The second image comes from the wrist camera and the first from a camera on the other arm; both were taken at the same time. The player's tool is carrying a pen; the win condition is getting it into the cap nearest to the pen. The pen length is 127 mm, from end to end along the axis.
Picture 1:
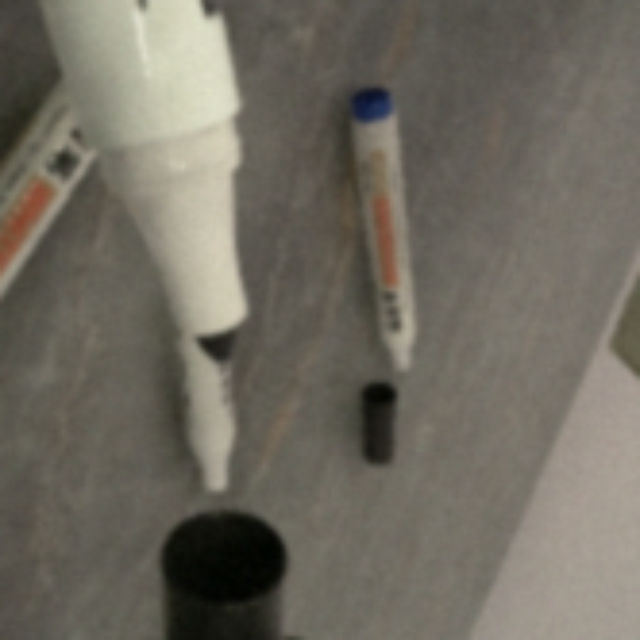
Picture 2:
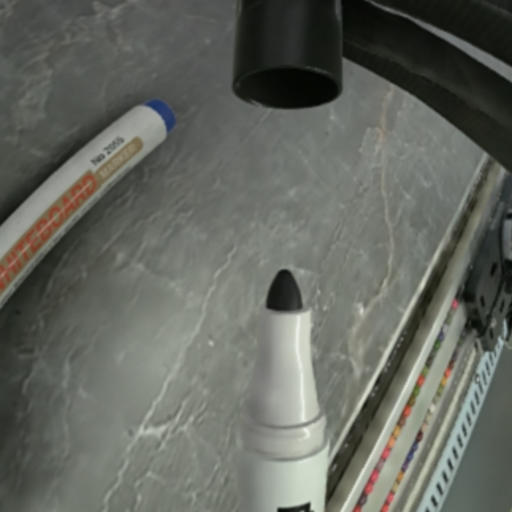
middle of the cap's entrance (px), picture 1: (223, 554)
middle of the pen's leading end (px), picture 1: (223, 361)
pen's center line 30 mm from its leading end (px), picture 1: (144, 51)
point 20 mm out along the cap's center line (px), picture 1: (223, 399)
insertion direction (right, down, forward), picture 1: [0.00, 0.94, 0.35]
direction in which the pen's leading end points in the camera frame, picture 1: [0.21, 0.91, 0.36]
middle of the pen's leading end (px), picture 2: (284, 269)
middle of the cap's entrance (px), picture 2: (287, 90)
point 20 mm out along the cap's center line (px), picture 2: (284, 235)
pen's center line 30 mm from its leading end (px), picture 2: (282, 470)
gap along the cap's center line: 24 mm
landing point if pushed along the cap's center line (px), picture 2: (287, 89)
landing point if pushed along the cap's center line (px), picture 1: (224, 554)
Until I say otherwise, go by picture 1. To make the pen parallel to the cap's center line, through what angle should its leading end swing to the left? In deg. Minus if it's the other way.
12
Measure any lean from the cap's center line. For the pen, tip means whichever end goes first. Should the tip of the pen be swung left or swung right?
It should be swung left.
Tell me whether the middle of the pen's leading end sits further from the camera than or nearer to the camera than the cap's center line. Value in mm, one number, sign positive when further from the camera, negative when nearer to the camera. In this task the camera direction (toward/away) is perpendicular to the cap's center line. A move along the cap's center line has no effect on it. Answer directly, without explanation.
0
